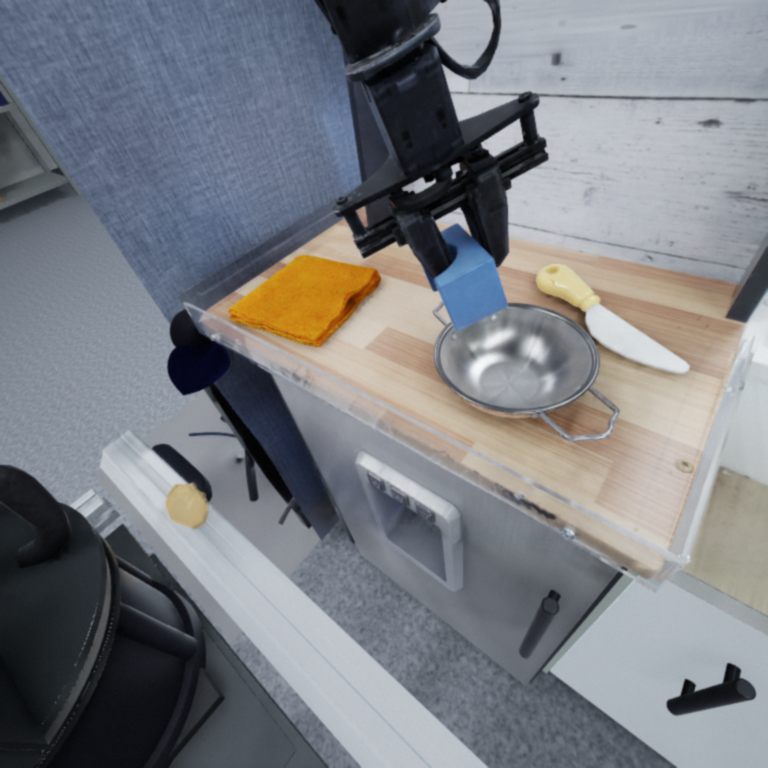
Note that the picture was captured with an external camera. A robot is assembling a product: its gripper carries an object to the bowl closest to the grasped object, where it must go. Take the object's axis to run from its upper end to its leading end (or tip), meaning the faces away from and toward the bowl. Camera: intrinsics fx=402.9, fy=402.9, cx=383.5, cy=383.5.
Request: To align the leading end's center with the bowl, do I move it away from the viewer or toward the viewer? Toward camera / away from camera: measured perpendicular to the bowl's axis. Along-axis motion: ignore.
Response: Toward

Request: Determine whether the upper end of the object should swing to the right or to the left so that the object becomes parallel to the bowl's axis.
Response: Right

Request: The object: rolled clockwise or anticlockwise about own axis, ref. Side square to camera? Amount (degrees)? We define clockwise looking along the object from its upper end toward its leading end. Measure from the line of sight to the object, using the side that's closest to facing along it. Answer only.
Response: 6° anticlockwise

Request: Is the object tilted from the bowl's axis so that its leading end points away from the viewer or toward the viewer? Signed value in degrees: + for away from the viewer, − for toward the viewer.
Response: -1

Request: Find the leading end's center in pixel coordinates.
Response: (465, 296)

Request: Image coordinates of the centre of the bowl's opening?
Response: (512, 351)

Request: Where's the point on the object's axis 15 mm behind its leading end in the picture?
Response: (457, 274)

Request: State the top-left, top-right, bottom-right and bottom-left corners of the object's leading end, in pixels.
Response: (430, 287), (474, 264), (509, 307), (455, 333)

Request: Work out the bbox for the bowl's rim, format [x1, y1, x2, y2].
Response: [439, 306, 593, 407]

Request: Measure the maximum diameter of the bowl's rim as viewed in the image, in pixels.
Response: 155

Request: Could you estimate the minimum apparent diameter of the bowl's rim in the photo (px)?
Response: 101

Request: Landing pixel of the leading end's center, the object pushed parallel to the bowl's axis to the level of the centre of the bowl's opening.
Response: (465, 343)
